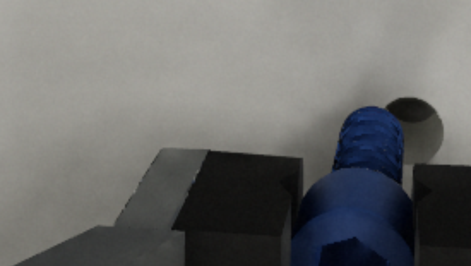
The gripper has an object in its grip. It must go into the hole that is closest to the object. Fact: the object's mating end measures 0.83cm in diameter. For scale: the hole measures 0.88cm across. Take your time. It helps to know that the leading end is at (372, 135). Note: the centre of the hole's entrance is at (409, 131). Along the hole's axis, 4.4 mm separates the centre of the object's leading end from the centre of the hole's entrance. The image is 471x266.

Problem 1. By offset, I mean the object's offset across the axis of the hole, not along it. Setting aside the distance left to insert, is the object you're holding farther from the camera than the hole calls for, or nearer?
Nearer
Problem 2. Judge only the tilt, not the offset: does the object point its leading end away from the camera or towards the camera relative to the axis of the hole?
Towards
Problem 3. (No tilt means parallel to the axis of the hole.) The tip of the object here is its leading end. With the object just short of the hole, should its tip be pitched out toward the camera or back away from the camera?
Back away from the camera
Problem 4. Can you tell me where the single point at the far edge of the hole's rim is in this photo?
(405, 164)
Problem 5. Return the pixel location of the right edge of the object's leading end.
(403, 139)
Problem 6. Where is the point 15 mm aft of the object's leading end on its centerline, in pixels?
(362, 197)
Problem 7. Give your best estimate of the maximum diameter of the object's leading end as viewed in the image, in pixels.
64
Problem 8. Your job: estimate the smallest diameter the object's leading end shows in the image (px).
60
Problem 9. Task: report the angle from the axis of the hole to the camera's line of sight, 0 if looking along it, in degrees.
22
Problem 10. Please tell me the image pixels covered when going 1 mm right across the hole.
7.5
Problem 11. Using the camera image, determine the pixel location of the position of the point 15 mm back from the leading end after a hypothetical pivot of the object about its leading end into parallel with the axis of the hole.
(362, 191)
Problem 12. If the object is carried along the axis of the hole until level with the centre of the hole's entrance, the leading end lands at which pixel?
(374, 121)
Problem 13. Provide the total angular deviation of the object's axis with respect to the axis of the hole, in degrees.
3
